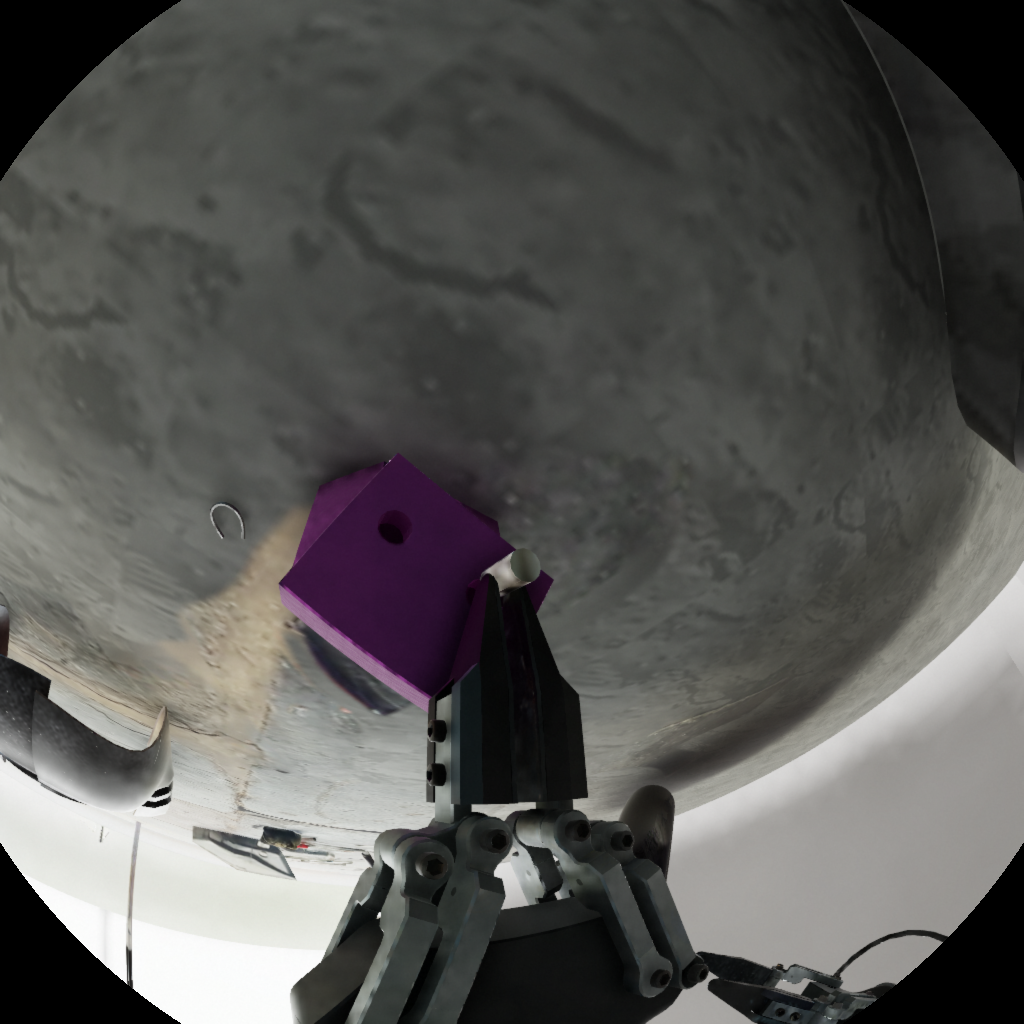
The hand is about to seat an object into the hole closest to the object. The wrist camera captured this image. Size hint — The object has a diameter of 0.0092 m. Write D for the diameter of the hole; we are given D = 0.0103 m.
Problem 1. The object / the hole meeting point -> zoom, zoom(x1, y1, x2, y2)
zoom(410, 550, 520, 660)
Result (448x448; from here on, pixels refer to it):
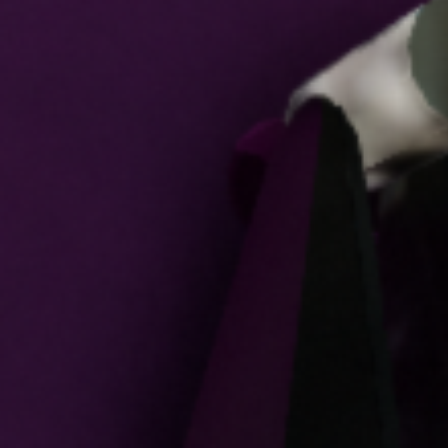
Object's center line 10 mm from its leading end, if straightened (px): [409, 97]
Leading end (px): [342, 133]
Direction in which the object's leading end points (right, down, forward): [-0.49, 0.39, 0.78]
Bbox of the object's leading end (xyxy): [284, 72, 399, 195]
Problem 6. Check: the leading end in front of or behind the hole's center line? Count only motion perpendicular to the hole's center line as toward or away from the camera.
Behind
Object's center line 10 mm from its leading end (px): [411, 95]
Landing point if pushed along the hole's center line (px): [317, 147]
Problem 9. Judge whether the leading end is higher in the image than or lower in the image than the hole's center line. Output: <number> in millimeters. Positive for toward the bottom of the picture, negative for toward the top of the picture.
-1.6
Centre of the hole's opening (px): [293, 185]
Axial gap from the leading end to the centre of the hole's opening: 4.2 mm
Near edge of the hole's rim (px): [235, 215]
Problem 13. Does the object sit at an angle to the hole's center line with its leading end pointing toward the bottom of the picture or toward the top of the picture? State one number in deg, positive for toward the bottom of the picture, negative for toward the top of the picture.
1
